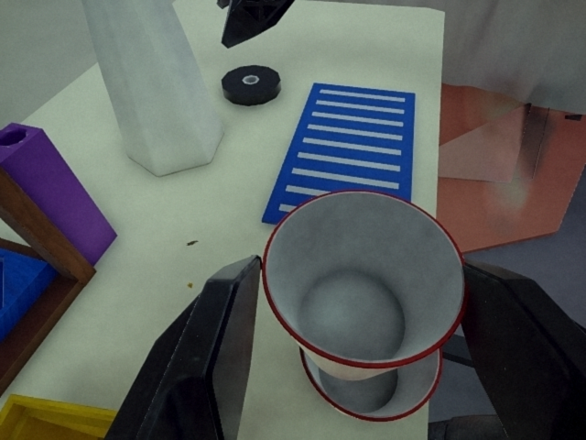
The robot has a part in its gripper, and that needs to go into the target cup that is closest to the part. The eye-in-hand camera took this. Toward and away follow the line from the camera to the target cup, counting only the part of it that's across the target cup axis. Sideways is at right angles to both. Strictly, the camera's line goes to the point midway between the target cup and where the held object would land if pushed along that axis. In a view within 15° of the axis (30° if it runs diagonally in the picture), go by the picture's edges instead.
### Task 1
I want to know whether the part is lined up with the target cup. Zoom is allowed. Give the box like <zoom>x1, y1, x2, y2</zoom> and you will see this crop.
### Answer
<zoom>250, 110, 580, 440</zoom>
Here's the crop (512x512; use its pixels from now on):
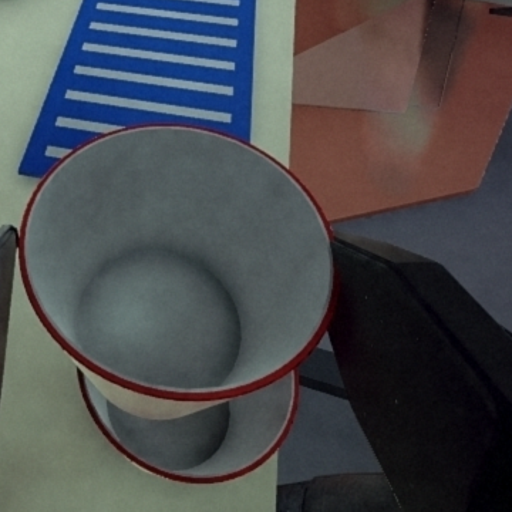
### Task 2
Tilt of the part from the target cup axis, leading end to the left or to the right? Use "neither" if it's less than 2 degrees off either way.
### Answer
neither
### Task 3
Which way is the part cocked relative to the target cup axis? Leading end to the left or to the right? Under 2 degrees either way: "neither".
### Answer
neither
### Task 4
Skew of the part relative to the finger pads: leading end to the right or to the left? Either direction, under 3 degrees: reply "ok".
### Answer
ok
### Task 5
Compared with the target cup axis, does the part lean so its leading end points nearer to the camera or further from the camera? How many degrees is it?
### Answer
1 degree further
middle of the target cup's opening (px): [185, 358]
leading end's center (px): [153, 343]
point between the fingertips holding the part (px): [166, 229]
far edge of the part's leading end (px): [175, 282]
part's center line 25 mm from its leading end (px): [161, 299]
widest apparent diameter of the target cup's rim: 220 px
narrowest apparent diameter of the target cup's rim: 193 px
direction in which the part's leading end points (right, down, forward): [0.06, 0.62, 0.78]
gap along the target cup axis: 3.4 mm
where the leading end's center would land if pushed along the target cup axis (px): [152, 348]
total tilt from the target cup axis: 2 degrees
